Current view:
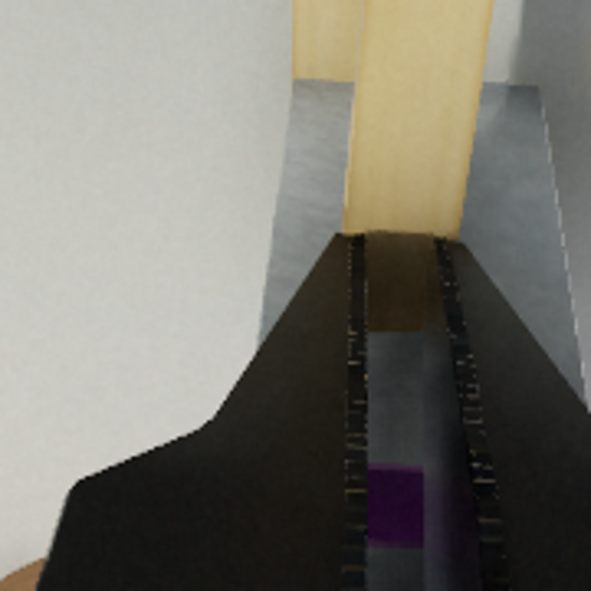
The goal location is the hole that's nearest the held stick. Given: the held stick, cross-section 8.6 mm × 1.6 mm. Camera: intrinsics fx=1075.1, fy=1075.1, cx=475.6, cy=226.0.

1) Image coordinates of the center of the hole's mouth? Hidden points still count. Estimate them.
[414, 505]

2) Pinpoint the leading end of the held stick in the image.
[388, 326]

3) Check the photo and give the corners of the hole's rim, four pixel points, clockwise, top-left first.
[330, 467], [496, 474], [501, 544], [326, 538]

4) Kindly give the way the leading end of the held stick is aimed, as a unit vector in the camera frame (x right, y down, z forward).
[-0.14, 0.87, 0.47]

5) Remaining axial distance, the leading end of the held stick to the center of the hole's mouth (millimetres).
9.2 mm

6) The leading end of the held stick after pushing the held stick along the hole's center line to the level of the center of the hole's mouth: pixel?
[379, 399]

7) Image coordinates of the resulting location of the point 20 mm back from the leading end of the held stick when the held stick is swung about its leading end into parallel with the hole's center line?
[412, 123]

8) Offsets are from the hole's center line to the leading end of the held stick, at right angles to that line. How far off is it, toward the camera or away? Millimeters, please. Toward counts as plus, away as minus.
-9.7 mm

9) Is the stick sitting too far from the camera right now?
Yes

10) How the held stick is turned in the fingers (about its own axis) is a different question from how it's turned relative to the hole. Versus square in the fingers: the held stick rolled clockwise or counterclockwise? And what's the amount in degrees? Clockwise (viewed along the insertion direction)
counterclockwise, 7°

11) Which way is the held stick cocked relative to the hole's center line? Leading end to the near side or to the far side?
near side

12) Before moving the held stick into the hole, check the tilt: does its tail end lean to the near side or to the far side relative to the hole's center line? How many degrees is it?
far side, 14°

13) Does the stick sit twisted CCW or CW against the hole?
It sits twisted 7° CCW.
